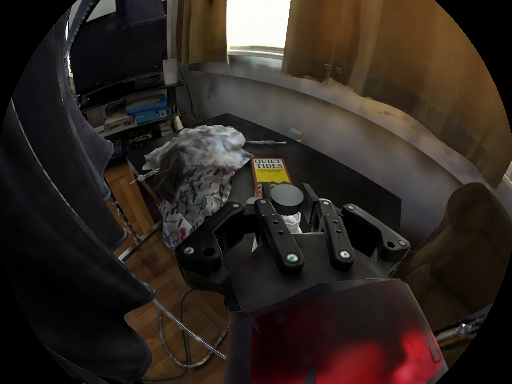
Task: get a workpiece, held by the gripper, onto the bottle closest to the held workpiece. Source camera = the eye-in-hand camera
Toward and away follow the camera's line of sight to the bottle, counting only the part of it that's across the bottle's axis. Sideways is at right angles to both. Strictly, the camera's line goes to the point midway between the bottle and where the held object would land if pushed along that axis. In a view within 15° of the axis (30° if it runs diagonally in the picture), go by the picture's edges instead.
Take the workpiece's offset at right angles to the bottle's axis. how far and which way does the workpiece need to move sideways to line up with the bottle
6.9 mm right

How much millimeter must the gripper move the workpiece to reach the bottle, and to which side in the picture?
6.9 mm to the right

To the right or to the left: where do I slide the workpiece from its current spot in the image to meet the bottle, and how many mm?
To the right, 6.9 mm

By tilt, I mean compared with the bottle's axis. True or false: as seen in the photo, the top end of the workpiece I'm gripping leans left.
True

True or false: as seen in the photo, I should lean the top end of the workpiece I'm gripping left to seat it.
False
